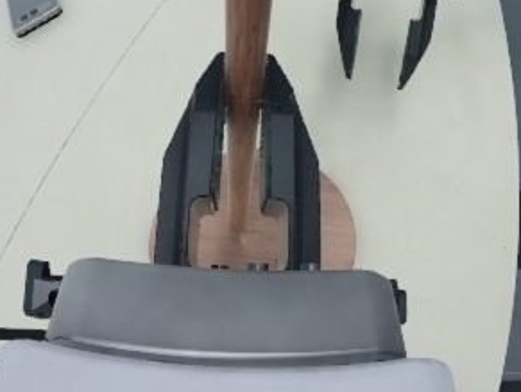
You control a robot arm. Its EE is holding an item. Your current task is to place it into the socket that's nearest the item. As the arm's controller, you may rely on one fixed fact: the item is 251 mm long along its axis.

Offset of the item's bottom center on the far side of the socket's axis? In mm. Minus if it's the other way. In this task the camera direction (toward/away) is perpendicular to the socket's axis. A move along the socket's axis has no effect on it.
5.0
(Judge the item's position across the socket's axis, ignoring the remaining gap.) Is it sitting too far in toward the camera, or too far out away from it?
Too far out away from it
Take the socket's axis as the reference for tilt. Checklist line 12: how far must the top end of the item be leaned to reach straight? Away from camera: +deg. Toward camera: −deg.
6°
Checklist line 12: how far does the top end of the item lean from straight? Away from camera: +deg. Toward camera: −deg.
-6°
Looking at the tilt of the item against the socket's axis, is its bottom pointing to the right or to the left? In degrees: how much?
7° left
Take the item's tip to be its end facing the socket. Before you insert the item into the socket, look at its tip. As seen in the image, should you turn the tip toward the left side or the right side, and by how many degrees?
The right side, 7 degrees
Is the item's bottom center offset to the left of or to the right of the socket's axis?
Left
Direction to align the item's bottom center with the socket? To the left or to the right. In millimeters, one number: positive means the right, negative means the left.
4.7
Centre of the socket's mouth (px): [249, 238]
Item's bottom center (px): [237, 225]
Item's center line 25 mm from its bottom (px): [238, 213]
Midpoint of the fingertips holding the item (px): [245, 55]
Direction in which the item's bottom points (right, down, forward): [-0.04, 0.56, 0.83]
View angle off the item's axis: 17°
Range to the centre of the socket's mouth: 27.5 cm
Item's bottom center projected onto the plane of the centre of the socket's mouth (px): [240, 233]
